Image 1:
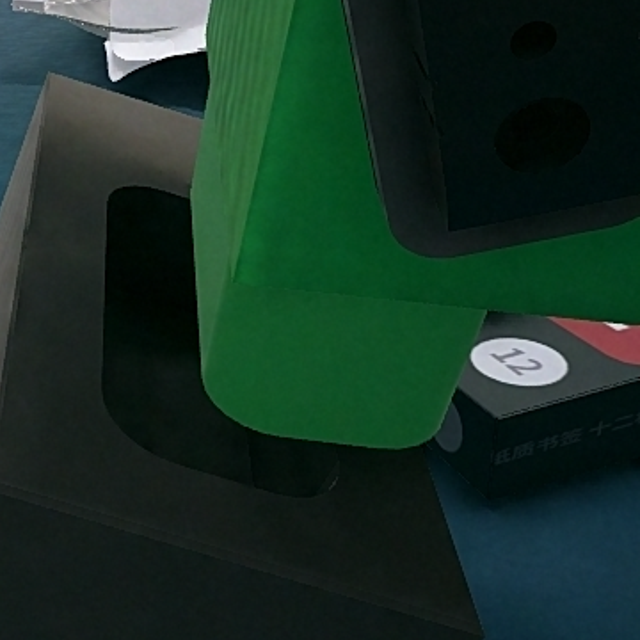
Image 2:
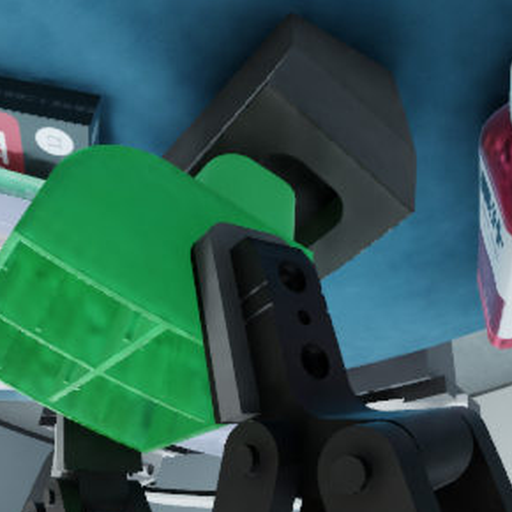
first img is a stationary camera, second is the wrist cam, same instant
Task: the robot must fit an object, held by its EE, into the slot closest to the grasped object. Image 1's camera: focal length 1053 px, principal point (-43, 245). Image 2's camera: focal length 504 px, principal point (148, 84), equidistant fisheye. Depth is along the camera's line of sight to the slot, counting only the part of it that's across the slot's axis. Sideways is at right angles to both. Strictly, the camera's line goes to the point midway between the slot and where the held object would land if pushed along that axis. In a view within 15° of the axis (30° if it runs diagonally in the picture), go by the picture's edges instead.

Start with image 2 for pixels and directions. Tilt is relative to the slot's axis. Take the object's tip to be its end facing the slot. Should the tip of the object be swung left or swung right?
It should be swung right.
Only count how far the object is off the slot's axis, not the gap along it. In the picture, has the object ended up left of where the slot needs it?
Yes
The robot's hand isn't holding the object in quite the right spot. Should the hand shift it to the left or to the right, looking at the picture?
It should shift it to the right.
